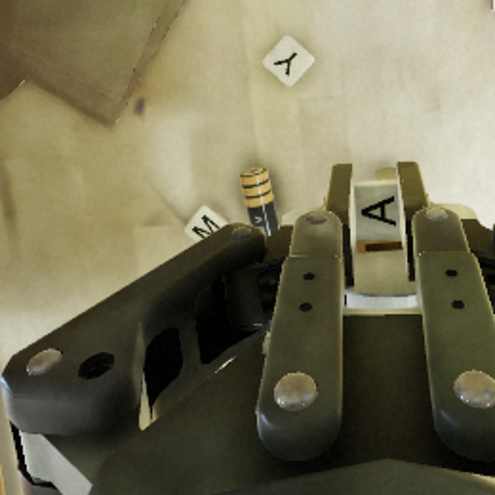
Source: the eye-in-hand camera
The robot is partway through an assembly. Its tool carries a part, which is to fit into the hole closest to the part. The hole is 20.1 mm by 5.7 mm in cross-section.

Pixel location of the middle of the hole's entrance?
(395, 245)
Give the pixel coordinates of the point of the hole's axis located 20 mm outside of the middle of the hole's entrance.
(388, 188)
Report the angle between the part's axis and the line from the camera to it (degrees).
65
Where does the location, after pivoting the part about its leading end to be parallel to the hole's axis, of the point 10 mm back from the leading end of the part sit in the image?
(375, 208)
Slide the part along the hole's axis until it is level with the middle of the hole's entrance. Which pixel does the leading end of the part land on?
(379, 247)
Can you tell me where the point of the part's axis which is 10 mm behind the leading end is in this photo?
(376, 208)
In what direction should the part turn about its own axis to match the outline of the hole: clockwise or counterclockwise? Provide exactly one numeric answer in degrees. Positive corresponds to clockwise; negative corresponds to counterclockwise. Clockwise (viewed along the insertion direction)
1
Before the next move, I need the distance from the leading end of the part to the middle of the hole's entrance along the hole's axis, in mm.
3.4
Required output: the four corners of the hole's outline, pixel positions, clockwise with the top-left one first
(365, 244), (424, 240), (426, 247), (365, 251)
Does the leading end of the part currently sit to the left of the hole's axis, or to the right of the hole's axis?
Left
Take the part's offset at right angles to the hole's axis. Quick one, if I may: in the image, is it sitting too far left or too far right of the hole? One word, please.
left
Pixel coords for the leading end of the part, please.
(378, 237)
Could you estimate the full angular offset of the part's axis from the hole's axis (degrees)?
3
